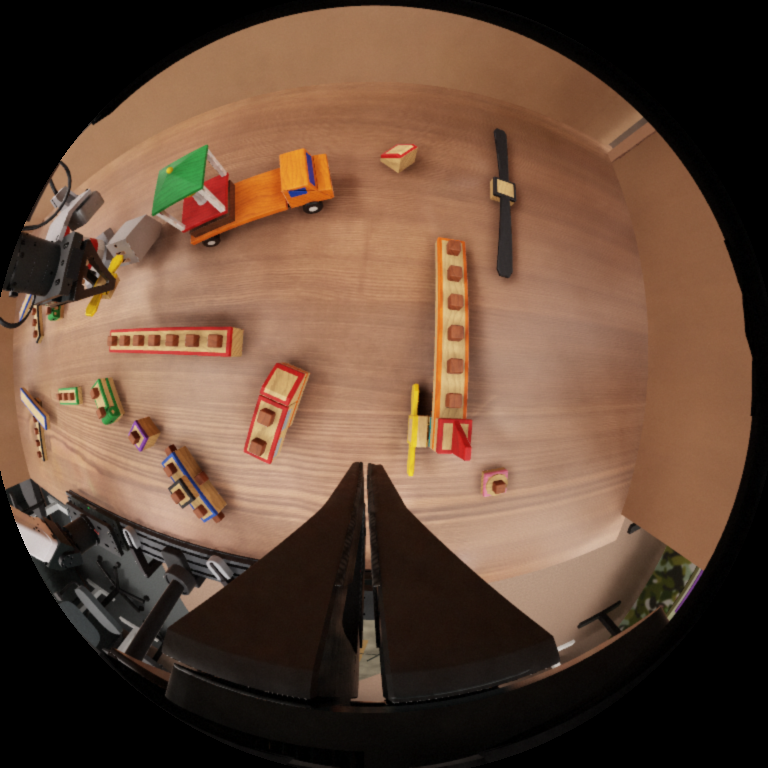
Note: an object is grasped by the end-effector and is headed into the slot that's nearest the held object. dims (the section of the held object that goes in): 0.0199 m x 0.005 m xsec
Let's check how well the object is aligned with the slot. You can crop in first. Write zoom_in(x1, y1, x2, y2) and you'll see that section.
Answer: zoom_in(60, 210, 160, 310)
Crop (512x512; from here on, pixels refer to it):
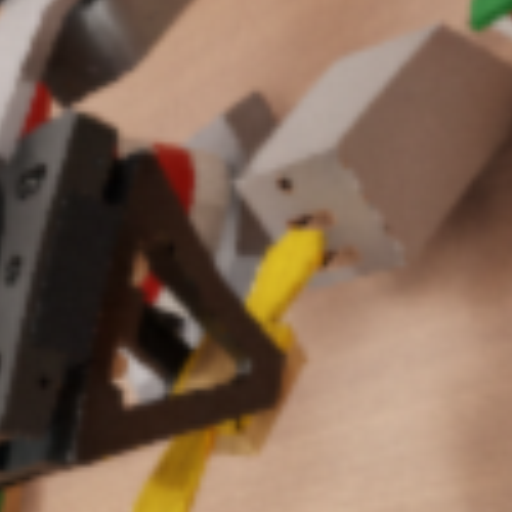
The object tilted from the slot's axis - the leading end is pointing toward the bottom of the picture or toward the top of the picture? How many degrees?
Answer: 4° up
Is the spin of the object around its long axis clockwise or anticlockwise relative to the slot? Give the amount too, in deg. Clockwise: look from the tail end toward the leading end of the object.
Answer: Hard to tell from this view: probably between 33° clockwise and 1° clockwise. A closer look or another angle would help.
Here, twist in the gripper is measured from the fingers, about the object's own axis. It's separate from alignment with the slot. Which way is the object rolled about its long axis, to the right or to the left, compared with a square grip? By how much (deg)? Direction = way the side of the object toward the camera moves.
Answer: Hard to tell from this view: somewhere between 2° left and 30° right. A closer look or another angle would help.
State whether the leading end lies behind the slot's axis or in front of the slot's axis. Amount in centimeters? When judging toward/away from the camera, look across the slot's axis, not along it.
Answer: Unclear from this view: somewhere between 0.90 cm in front and 0.30 cm behind. A closer look or another angle would help.
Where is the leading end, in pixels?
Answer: (309, 233)
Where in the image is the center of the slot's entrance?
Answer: (310, 223)
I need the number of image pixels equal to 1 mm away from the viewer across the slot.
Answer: 1.9
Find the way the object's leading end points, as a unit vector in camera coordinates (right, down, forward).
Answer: [0.02, -0.94, 0.34]
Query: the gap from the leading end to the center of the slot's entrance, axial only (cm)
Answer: 0.28
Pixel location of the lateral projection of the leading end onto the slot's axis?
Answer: (305, 230)
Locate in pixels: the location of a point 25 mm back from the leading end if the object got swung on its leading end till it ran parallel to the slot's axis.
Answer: (261, 301)
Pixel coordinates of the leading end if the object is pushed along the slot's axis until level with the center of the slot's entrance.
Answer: (315, 225)
